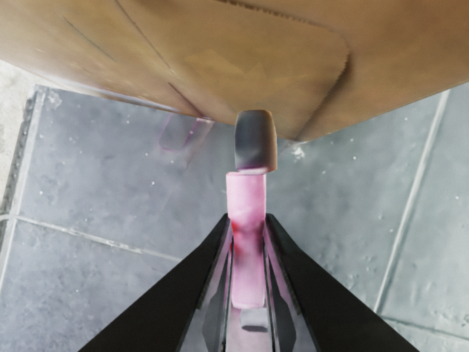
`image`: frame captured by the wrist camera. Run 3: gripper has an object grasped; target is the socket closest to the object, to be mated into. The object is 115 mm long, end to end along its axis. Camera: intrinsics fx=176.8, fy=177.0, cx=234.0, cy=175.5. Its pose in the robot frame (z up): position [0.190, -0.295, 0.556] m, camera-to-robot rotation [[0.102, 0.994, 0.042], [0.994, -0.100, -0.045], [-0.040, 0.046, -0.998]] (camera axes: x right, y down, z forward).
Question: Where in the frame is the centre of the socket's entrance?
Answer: (257, 319)
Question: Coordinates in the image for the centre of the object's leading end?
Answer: (248, 301)
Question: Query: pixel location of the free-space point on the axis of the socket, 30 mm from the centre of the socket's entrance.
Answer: (261, 293)
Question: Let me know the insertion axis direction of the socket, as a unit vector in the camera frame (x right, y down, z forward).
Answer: [-0.01, 0.86, 0.51]
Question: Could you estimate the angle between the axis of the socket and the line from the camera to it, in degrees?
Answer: 21.5°
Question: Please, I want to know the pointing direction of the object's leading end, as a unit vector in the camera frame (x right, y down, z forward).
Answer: [0.04, 0.96, 0.29]
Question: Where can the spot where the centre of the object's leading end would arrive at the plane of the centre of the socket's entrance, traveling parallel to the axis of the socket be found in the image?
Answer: (247, 305)
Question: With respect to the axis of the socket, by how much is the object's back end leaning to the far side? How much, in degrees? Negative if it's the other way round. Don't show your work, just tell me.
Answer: +12.7
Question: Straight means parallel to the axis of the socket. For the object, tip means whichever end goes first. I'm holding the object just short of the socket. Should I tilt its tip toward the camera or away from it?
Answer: Away from the camera.
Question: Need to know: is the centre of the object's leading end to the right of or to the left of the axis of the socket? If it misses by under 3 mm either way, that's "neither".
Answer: left
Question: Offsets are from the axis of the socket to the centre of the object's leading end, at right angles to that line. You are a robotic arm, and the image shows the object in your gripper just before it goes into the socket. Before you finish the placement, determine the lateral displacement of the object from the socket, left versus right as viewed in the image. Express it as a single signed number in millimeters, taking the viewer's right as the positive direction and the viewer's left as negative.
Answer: -7.0 mm
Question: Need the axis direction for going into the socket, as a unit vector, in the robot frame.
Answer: [0.88, -0.12, -0.46]
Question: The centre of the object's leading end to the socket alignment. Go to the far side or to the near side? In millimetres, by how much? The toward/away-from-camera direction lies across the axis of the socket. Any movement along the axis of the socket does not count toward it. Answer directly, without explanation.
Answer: near side, 6.1 mm
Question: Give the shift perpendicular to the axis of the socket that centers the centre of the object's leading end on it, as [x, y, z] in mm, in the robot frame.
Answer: [4.1, 5.3, 6.5]
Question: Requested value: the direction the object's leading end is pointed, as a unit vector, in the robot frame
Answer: [0.97, -0.07, -0.24]
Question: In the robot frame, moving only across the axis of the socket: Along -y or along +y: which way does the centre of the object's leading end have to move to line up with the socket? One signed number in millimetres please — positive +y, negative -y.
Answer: +5.3
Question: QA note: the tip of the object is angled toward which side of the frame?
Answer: Right
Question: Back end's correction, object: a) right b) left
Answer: a
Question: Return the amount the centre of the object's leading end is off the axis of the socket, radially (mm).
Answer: 9.3 mm
